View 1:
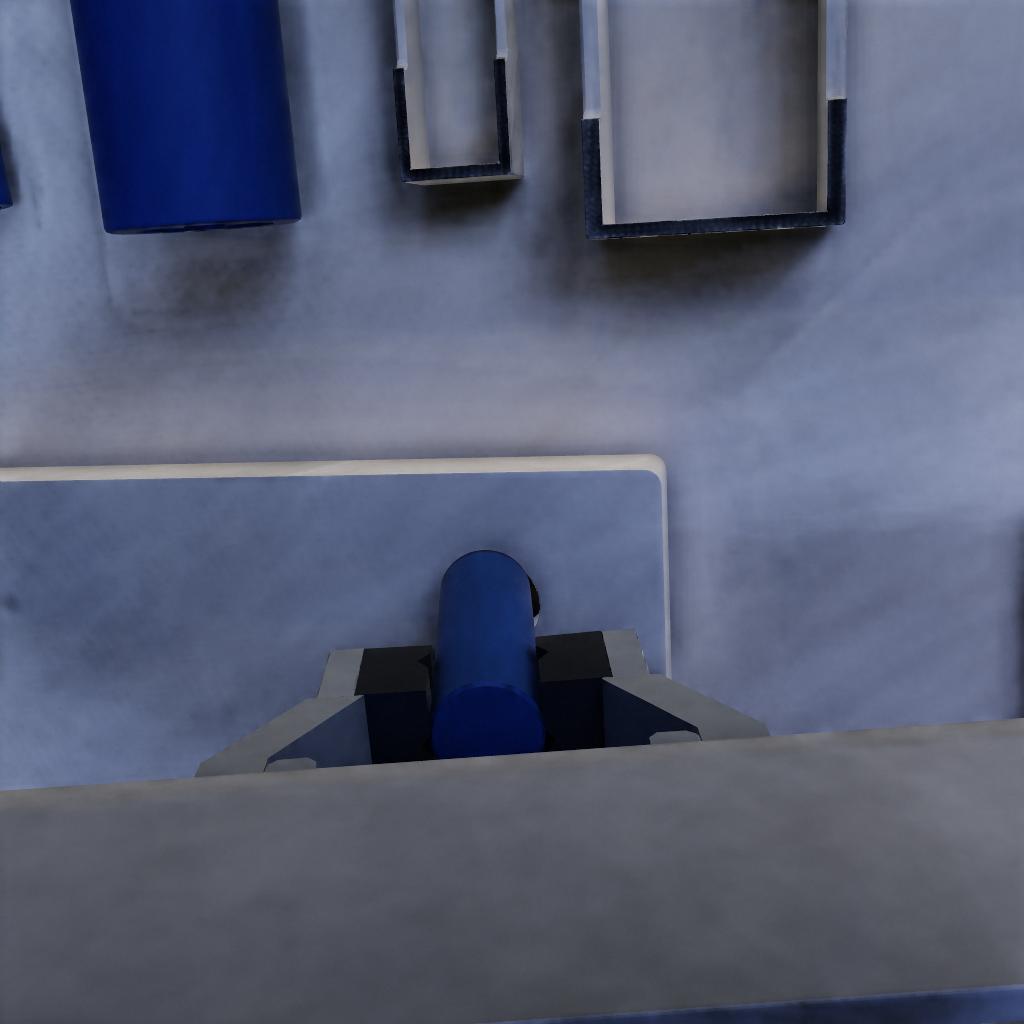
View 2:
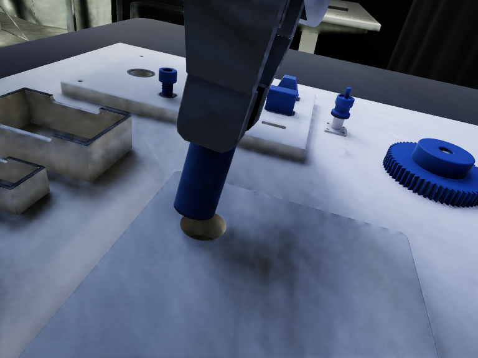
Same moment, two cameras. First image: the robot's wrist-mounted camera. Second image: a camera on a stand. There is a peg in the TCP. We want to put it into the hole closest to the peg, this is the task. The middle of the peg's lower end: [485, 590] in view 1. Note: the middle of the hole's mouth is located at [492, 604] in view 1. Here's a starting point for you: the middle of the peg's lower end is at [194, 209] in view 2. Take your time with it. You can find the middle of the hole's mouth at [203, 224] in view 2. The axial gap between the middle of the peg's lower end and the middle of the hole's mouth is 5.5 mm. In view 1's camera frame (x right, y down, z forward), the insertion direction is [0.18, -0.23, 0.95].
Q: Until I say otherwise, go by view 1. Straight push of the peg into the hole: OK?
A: Not yet. Swing the peg's rear end 12° left and 5° up in the image, pivoting on its leading end. Move the peg 4.4 mm down in the image. Then slide it straight in.
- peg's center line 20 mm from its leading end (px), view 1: [486, 640]
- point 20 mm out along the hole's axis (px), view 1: [467, 643]
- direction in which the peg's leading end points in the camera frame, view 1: [-0.03, -0.32, 0.95]
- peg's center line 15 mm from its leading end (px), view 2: [204, 174]
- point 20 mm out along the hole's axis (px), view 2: [209, 181]
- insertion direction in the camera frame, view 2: [-0.16, 0.83, 0.54]
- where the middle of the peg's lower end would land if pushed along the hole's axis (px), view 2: [192, 220]
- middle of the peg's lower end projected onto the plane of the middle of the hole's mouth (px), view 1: [491, 581]
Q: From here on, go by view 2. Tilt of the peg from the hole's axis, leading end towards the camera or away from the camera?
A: towards
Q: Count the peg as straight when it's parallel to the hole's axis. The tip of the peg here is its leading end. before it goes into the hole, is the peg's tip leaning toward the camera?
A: yes
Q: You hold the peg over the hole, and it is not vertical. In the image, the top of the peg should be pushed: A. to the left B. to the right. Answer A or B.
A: A
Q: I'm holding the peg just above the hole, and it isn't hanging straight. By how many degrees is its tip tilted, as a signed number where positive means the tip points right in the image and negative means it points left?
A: -9°
